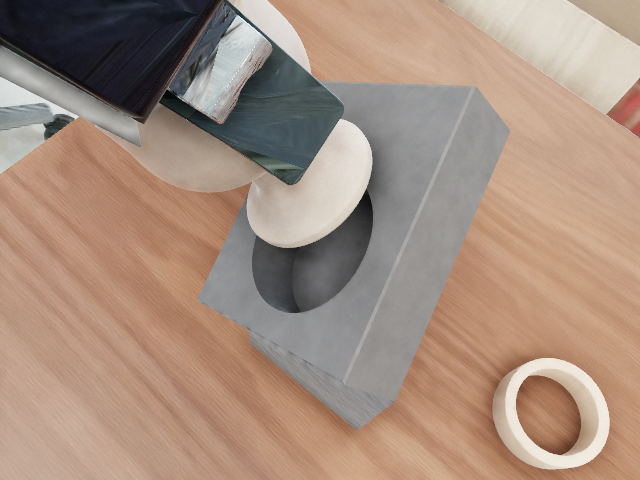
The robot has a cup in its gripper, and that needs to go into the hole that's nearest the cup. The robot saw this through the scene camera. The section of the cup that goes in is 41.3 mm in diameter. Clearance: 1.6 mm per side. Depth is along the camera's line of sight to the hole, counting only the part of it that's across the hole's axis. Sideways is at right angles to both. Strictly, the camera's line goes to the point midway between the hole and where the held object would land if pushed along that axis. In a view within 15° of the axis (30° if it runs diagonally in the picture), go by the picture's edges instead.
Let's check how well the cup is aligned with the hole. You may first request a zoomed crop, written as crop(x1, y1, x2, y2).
crop(140, 10, 520, 390)
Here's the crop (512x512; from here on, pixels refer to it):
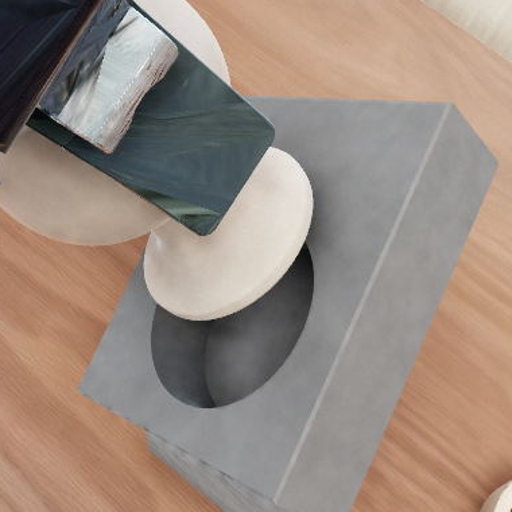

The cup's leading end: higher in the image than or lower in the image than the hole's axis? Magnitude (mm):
13.0 mm higher
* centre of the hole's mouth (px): (226, 306)
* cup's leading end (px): (231, 237)
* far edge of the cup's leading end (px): (181, 208)
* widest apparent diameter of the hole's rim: 210 px
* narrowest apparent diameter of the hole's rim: 143 px
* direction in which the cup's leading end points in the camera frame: [0.56, 0.47, 0.68]
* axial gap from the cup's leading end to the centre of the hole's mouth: 5.2 mm
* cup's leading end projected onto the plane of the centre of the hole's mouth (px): (246, 247)
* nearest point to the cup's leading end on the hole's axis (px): (210, 297)
